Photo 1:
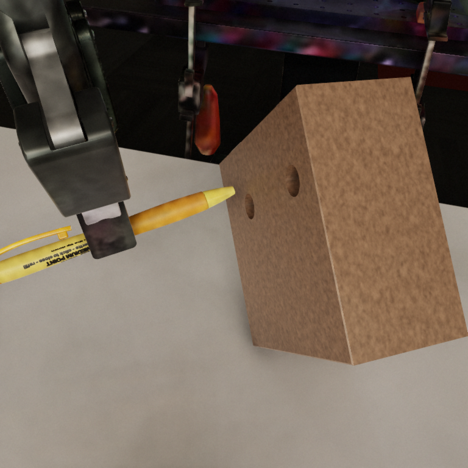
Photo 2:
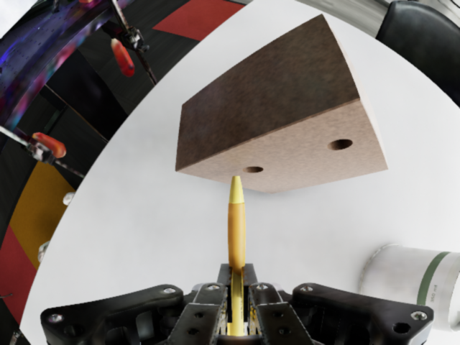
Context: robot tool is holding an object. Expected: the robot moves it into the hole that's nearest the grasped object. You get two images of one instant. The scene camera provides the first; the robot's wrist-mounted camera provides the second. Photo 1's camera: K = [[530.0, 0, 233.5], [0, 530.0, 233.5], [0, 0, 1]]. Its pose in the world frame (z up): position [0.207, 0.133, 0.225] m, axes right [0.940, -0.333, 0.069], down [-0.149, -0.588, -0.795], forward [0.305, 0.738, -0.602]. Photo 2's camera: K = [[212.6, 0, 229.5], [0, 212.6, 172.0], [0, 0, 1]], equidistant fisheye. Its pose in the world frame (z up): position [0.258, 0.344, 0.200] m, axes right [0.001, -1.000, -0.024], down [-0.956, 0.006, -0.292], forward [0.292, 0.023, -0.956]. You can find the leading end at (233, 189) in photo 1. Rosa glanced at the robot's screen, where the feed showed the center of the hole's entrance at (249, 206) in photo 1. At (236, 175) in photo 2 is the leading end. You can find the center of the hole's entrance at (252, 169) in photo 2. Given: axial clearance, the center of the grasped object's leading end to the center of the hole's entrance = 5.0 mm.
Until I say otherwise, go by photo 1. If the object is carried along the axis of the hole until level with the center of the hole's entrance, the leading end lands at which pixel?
(243, 188)
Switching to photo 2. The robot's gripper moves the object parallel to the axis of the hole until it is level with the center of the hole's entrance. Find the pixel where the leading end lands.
(236, 167)
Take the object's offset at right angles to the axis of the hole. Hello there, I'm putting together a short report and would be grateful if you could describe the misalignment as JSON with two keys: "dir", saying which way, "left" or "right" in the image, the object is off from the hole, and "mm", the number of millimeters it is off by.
{"dir": "left", "mm": 10}
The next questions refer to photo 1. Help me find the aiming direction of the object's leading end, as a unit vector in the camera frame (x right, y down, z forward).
[0.93, -0.34, 0.16]
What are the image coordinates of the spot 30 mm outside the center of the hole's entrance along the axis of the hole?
(191, 214)
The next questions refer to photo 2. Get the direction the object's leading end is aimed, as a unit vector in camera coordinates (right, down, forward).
[-0.01, -1.00, 0.05]
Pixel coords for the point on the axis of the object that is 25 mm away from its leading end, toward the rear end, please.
(236, 218)
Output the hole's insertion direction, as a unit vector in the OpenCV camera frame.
[0.00, -0.96, 0.29]
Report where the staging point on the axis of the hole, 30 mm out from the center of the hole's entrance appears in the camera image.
(254, 219)
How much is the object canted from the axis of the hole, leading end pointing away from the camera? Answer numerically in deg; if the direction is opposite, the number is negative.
-14
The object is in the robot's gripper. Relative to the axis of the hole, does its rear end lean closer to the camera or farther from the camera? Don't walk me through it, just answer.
farther
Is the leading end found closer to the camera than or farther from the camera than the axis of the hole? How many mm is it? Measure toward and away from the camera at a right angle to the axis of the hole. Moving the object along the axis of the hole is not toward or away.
5 mm closer
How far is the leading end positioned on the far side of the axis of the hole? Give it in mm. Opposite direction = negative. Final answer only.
-5
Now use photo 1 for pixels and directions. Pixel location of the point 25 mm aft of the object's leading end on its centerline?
(187, 206)
